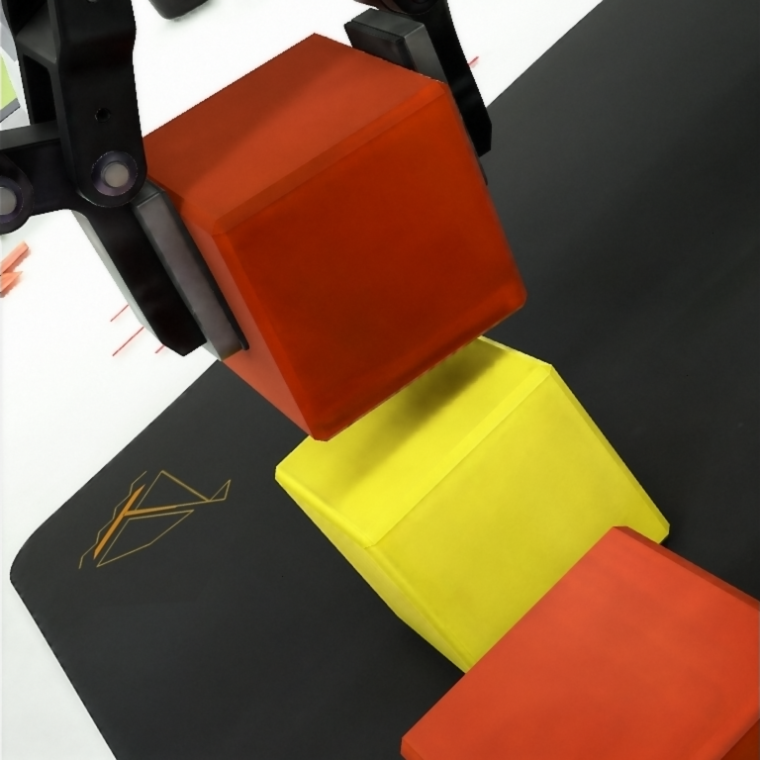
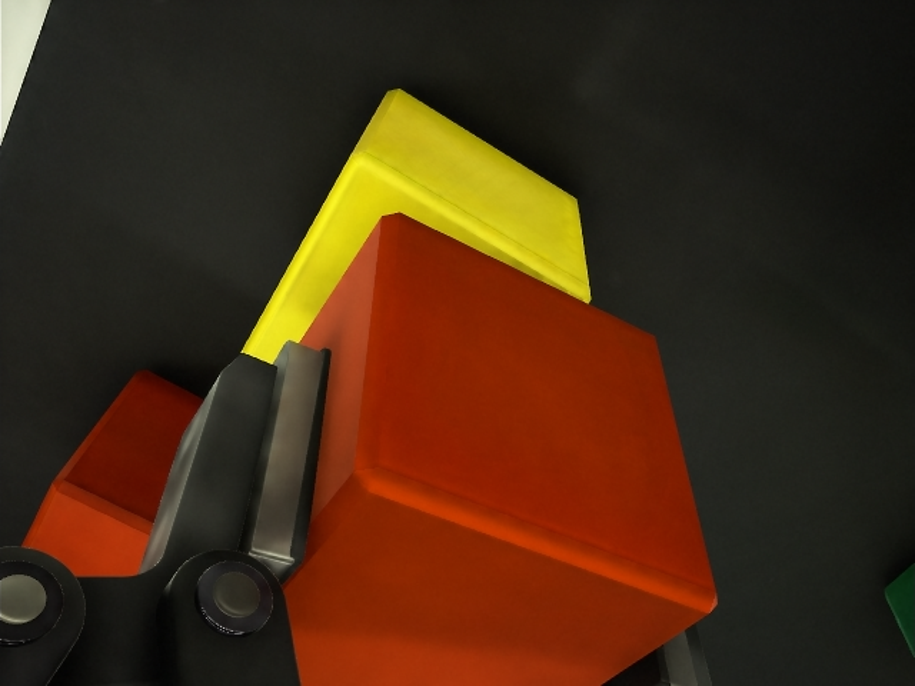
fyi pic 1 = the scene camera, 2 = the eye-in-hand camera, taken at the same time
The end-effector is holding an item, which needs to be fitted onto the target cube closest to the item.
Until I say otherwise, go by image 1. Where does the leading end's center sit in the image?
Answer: (367, 332)

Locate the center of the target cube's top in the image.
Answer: (400, 418)

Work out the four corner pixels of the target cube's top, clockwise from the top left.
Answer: (270, 468), (434, 313), (547, 361), (361, 542)

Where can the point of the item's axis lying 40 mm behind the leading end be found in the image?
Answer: (290, 163)

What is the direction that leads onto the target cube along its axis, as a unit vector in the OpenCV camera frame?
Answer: [0.57, 0.70, 0.44]

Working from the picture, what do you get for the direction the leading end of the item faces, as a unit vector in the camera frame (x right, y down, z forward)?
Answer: [0.35, 0.76, 0.55]

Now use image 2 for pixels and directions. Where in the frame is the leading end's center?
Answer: (450, 370)

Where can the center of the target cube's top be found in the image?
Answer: (409, 331)

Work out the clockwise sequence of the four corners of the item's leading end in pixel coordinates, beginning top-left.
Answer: (389, 201), (659, 333), (495, 493), (257, 403)

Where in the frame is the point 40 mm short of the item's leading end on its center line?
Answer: (448, 578)

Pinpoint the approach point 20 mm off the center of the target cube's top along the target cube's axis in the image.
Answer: (395, 388)

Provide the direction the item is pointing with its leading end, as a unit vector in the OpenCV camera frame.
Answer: [0.00, -0.68, 0.73]

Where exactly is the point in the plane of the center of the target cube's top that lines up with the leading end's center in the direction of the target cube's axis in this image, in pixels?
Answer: (457, 325)

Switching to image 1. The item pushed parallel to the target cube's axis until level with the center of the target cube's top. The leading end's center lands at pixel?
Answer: (412, 388)

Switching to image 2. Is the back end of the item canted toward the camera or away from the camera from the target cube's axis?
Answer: away

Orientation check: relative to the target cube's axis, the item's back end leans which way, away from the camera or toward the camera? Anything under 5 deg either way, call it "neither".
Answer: away

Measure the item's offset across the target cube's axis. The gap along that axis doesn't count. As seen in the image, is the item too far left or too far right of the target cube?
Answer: Too far right

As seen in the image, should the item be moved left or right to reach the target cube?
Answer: Left

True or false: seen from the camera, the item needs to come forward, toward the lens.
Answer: False

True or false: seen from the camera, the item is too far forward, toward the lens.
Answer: True

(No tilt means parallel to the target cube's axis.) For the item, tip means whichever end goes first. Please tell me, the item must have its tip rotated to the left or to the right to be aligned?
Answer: To the right.

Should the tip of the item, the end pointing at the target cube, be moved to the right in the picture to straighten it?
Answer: Yes

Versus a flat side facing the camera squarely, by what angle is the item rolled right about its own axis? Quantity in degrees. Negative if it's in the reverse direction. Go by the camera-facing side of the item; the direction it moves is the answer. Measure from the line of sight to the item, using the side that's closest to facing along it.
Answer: 30
